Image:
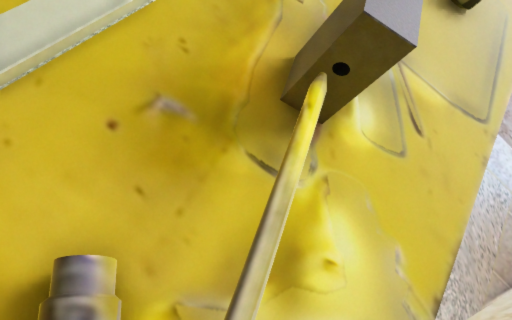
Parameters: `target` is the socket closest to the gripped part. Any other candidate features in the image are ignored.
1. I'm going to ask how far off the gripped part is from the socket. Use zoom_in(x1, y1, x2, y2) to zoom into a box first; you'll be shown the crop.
zoom_in(240, 0, 390, 150)
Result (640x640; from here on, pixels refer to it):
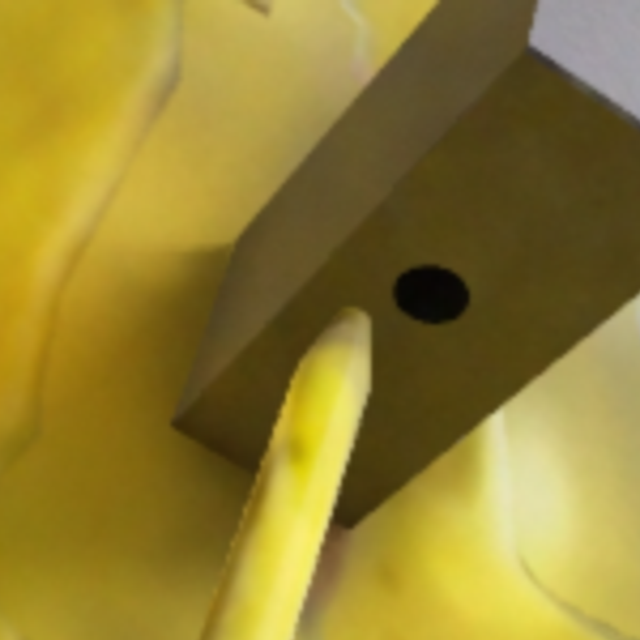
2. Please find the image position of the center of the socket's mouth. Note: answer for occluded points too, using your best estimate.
(431, 295)
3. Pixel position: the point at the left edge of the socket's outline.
(393, 285)
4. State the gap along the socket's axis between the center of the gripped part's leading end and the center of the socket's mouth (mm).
16 mm
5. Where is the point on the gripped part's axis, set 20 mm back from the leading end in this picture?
(315, 429)
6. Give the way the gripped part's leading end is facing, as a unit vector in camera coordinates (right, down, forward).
[0.30, -0.69, 0.66]
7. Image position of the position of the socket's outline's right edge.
(469, 304)
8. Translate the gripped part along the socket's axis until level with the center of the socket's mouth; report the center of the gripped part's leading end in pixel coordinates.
(380, 229)
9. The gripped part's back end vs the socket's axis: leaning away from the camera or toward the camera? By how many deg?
toward, 10°
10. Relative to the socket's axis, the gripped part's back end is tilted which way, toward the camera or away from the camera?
toward
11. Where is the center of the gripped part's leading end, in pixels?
(352, 322)
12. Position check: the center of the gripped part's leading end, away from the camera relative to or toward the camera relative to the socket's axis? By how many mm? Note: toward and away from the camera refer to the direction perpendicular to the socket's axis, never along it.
toward, 8 mm
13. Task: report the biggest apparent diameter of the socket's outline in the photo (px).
77 px
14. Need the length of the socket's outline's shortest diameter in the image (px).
58 px
